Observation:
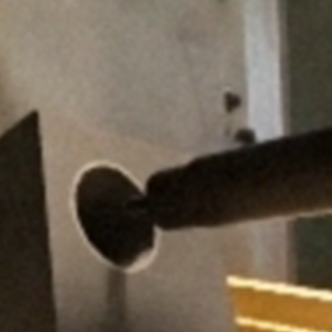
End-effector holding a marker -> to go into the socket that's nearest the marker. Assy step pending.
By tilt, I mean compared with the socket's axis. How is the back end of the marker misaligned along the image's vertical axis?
Tilted down

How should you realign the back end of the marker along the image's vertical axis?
Tilt it up

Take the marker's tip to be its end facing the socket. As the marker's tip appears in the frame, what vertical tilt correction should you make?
Tip tilted down

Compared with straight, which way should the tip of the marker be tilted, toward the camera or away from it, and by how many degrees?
Toward the camera, 10°

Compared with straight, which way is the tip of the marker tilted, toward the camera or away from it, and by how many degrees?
Away from the camera, 10°

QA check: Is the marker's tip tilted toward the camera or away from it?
The tip is tilted 10° away from the camera.
